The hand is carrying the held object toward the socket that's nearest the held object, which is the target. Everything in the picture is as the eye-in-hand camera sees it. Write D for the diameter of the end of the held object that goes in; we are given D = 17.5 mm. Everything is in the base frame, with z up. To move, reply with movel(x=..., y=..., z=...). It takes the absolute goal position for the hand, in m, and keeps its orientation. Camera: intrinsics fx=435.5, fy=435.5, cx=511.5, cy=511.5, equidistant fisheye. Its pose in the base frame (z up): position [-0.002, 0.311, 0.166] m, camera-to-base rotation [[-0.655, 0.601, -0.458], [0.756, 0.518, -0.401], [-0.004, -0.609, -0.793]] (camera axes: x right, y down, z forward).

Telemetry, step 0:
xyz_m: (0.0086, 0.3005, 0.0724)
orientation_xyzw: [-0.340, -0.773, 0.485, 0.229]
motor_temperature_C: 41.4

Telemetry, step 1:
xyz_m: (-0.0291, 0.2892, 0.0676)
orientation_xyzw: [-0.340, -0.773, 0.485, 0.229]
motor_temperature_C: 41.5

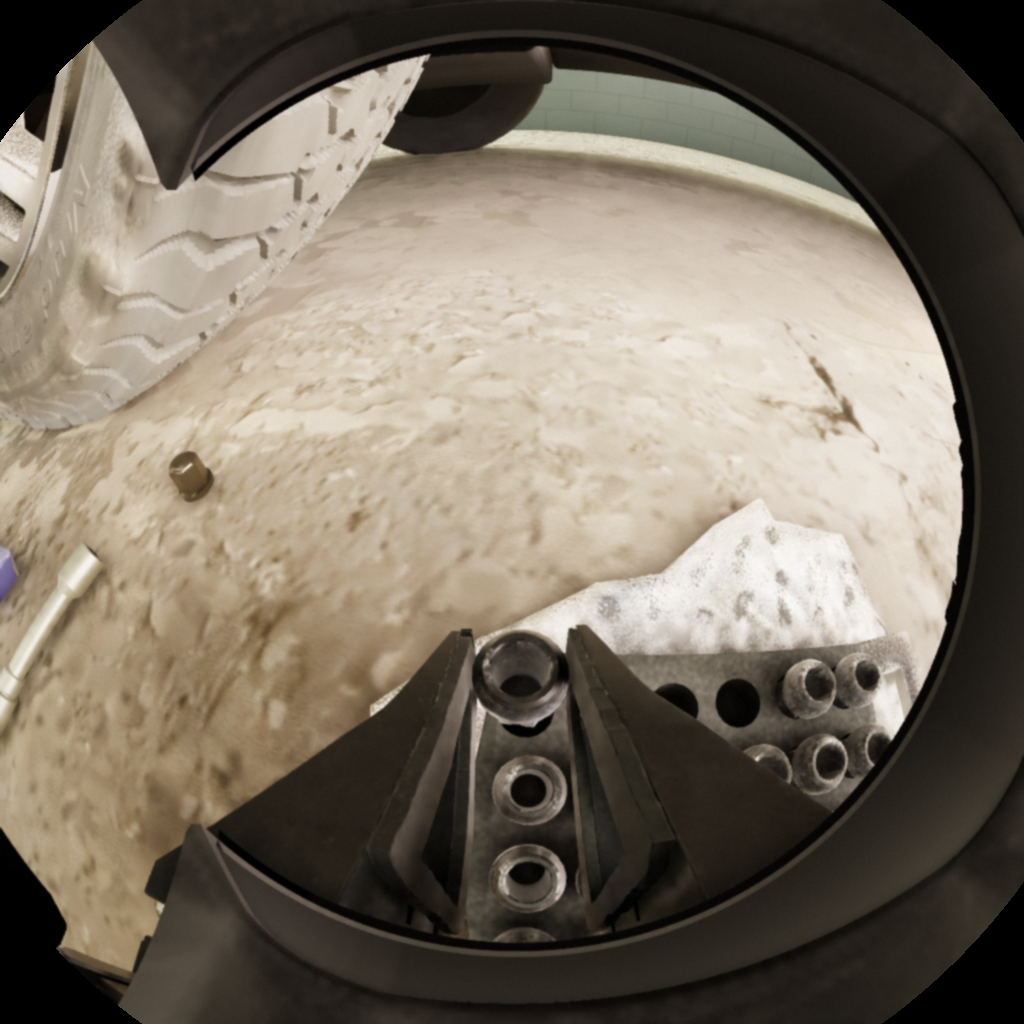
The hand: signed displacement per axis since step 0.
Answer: (-0.0377, -0.0113, -0.0048)

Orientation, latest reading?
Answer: [-0.340, -0.773, 0.485, 0.229]

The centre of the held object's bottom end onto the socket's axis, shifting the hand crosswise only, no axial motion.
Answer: movel(x=-0.0322, y=0.2892, z=0.0676)
